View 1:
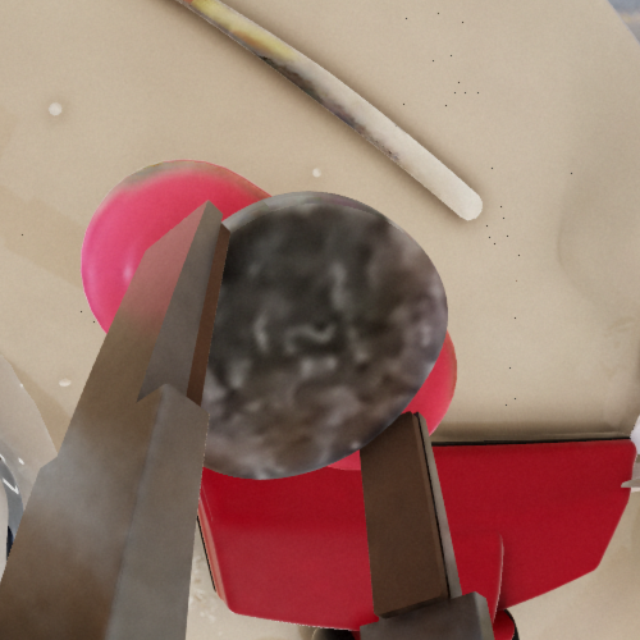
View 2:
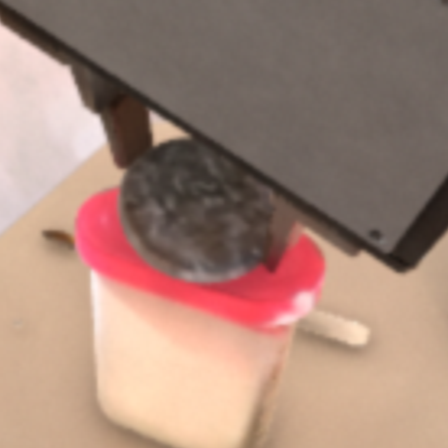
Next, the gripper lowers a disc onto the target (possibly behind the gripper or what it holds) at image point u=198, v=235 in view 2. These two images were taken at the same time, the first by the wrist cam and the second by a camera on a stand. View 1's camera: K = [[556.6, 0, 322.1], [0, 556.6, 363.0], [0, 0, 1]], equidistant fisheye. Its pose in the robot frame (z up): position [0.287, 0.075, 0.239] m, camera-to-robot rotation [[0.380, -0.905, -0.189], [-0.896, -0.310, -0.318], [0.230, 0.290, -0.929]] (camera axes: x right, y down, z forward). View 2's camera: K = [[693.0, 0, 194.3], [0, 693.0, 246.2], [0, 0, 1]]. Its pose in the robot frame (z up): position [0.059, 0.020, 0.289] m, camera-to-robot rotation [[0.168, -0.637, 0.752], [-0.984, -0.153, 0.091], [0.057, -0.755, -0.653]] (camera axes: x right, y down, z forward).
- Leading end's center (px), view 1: (295, 343)
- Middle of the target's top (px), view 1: (284, 331)
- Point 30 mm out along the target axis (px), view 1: (312, 371)
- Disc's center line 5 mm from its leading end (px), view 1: (301, 355)
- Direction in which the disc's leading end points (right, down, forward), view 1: [-0.31, -0.51, 0.80]
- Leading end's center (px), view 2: (201, 213)
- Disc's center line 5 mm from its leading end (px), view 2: (204, 205)
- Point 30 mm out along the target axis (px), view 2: (203, 172)
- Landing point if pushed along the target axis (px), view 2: (199, 235)
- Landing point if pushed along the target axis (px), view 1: (286, 331)

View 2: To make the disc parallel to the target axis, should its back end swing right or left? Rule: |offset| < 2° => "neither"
Left

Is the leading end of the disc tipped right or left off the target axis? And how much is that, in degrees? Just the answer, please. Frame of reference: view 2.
Left, 9°

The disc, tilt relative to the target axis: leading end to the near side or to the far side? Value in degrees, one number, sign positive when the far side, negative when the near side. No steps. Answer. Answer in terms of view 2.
12

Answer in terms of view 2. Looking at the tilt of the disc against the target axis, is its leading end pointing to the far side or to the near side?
Far side

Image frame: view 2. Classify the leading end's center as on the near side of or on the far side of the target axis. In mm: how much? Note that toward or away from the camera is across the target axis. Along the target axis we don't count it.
Far side, 0.2 mm
